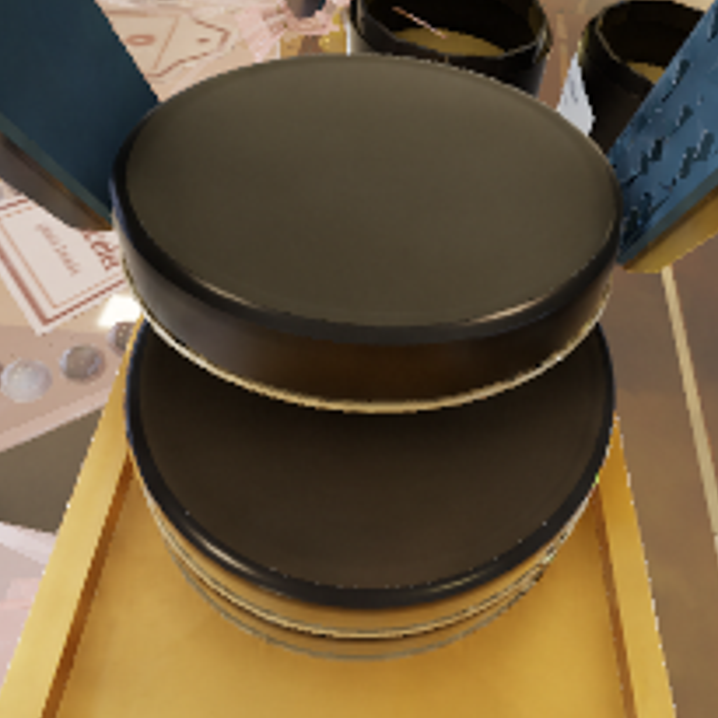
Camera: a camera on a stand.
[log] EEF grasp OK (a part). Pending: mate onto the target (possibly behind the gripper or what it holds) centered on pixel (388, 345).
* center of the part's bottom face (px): (384, 218)
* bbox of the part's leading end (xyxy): [120, 104, 613, 414]
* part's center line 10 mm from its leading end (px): (387, 158)
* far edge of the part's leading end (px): (392, 105)
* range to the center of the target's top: 8.4 cm
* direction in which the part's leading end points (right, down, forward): [-0.14, 0.71, 0.69]
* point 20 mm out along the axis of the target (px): (395, 248)
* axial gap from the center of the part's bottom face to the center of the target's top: 7.0 mm
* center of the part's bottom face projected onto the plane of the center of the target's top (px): (383, 250)
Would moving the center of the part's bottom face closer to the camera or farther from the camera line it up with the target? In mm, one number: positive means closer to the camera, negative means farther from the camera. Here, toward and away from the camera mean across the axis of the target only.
17.3
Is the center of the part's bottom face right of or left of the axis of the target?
left
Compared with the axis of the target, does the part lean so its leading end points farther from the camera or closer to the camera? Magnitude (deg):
closer, 7.7°
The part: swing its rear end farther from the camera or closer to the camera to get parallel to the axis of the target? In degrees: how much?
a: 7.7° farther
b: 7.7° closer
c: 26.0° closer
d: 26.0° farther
b
